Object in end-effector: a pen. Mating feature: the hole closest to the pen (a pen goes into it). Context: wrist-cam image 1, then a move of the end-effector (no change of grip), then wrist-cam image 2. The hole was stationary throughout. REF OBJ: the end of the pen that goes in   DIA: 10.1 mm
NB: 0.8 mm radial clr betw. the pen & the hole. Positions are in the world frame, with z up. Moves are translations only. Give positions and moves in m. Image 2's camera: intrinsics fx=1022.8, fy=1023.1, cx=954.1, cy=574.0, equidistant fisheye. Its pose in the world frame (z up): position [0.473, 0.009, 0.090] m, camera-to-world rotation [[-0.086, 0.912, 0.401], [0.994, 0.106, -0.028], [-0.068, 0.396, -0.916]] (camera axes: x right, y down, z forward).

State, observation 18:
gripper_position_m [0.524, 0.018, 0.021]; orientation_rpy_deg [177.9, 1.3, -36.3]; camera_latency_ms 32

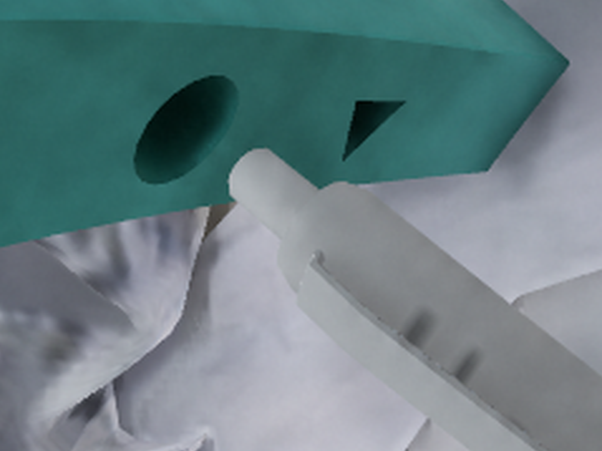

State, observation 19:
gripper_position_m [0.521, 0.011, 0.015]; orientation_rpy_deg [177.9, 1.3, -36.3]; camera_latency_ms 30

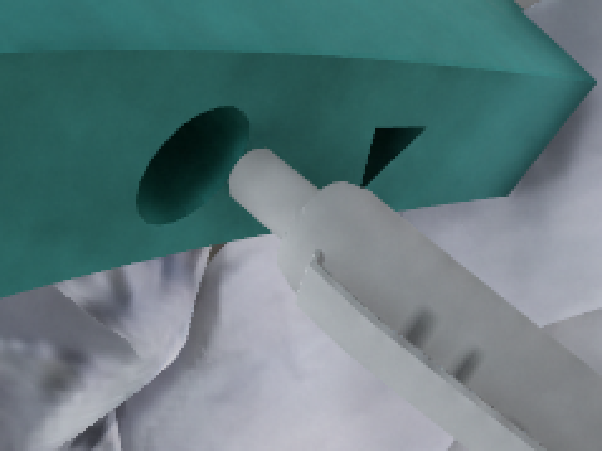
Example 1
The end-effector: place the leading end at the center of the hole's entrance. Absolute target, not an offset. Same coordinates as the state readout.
[0.520, 0.011, 0.021]
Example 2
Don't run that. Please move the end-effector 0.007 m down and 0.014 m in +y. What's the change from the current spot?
[0.000, 0.014, -0.007]
